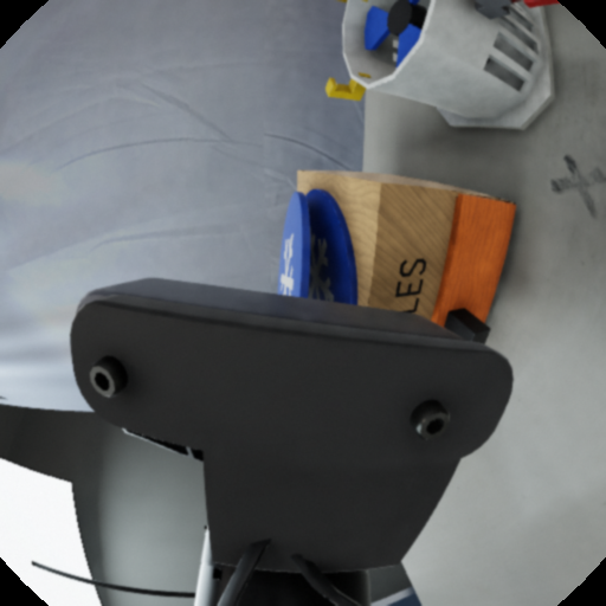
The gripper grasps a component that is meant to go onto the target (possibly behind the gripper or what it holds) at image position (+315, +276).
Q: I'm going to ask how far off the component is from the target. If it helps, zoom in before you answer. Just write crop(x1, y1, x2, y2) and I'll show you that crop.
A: crop(120, 150, 440, 470)
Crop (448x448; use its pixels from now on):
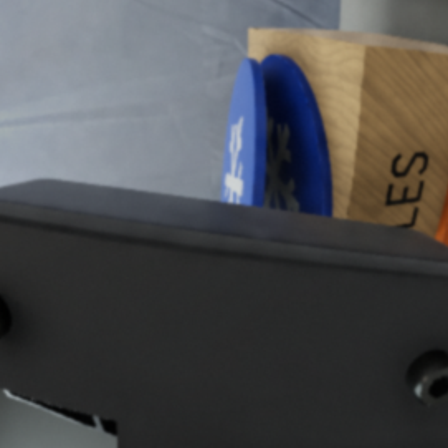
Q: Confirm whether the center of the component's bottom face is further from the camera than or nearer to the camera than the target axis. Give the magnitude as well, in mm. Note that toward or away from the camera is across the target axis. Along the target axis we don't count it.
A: Unclear from this view: somewhere between 11.0 mm nearer and 4.0 mm further. A closer look or another angle would help.
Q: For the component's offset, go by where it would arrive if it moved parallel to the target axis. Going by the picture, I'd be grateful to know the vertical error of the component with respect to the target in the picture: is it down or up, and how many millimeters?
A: Down, 1.8 mm
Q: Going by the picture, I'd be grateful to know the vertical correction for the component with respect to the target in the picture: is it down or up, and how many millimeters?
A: Up, 1.8 mm
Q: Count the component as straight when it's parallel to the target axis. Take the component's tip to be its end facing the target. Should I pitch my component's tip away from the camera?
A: Yes.
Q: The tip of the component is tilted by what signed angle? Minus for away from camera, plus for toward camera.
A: +3°
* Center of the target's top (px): (273, 177)
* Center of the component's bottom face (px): (240, 183)
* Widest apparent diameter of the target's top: 244 px
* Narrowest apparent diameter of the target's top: 73 px
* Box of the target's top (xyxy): [246, 54, 323, 297]
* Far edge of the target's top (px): (248, 180)
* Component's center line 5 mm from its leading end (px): (232, 183)
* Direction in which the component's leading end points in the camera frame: [0.98, 0.05, 0.18]
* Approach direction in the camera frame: [0.97, -0.12, 0.22]
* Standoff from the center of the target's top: 21.4 mm
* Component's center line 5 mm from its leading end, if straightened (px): (232, 184)
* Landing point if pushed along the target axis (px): (274, 180)
